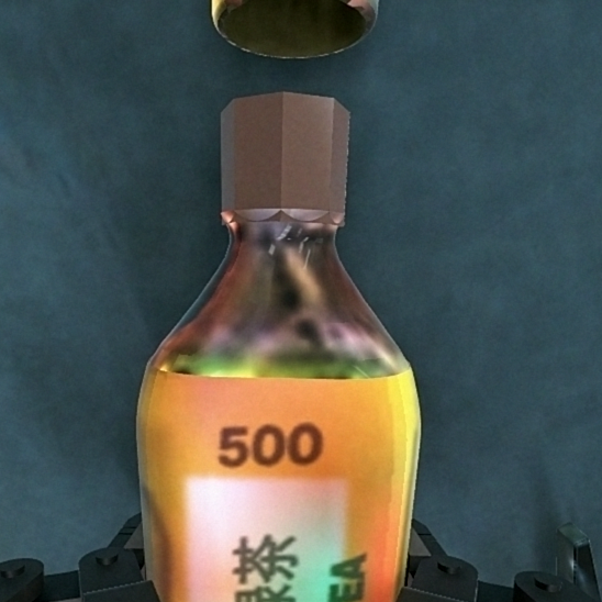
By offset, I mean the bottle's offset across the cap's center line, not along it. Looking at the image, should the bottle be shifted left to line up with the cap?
No

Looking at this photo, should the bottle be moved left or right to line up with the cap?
It should be moved right.

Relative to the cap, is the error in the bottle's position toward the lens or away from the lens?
Away from the lens

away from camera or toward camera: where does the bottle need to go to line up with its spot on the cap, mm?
toward camera, 1.5 mm

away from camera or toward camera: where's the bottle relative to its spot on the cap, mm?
away from camera, 1.5 mm
